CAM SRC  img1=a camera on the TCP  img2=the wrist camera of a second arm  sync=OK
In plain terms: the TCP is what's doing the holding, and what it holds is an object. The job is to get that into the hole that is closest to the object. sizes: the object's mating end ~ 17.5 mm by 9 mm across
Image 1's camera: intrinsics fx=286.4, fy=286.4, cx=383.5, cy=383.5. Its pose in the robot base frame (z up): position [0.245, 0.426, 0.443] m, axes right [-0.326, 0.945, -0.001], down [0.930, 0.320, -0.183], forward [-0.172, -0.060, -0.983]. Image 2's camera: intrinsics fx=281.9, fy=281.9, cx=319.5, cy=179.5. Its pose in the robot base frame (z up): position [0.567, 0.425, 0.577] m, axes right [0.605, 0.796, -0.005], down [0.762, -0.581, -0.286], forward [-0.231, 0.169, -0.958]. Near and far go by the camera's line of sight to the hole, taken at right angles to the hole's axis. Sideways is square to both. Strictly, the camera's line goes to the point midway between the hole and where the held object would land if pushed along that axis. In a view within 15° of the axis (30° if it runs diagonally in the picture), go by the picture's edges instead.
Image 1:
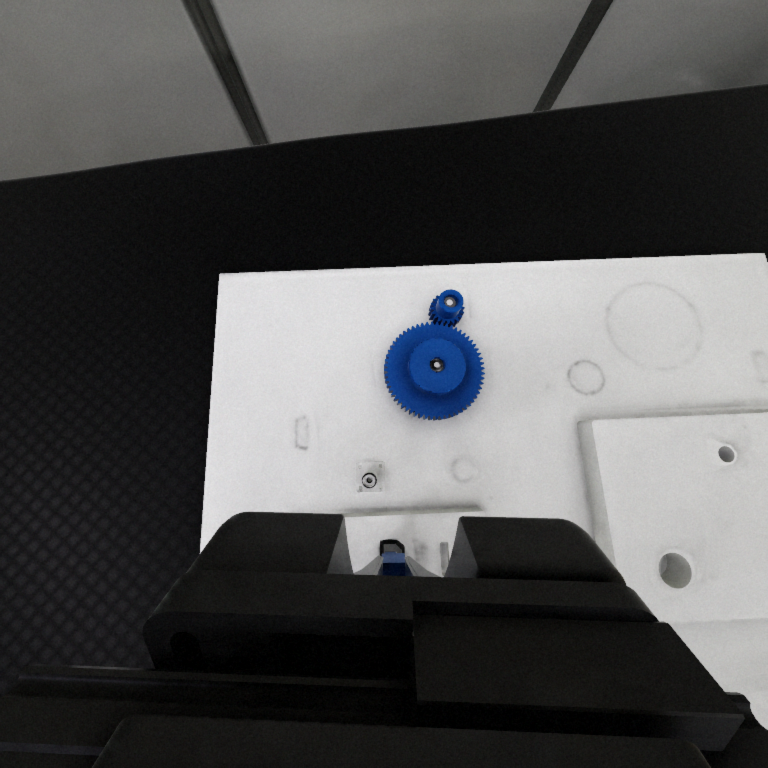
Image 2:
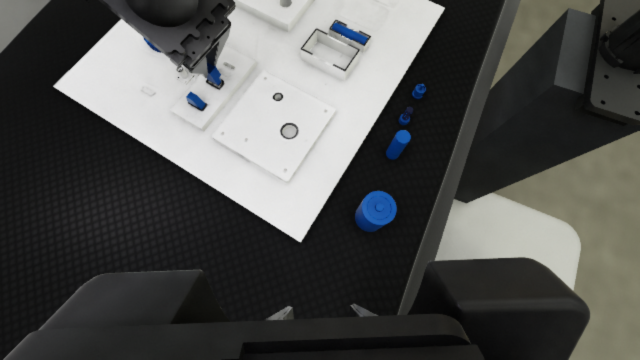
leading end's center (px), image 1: [393, 569]
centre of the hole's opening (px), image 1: [393, 562]
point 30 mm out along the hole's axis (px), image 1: [395, 590]
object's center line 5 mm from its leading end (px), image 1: [393, 572]
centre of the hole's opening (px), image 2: [215, 81]
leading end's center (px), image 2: [215, 80]
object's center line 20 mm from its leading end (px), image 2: [208, 69]
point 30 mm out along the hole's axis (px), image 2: [206, 66]
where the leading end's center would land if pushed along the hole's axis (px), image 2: [216, 82]
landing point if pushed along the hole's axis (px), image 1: [393, 565]
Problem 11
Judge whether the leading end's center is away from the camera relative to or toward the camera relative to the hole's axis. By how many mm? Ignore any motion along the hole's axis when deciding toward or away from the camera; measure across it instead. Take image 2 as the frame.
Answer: toward, 1.7 mm
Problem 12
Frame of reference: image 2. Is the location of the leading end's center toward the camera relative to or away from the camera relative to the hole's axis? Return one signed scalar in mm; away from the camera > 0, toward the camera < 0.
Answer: -1.7
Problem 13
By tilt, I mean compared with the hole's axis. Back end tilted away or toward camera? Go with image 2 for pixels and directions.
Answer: away
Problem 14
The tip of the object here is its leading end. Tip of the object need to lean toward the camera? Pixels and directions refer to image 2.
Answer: No
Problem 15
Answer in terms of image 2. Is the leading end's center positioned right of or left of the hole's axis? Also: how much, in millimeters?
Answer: right, 0.9 mm
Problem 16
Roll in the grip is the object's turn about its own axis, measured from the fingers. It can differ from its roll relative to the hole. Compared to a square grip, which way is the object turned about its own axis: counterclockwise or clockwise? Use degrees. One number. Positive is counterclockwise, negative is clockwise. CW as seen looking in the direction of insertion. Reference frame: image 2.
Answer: 2
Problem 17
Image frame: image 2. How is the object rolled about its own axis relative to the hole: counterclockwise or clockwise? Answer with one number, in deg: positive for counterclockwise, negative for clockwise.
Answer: -1
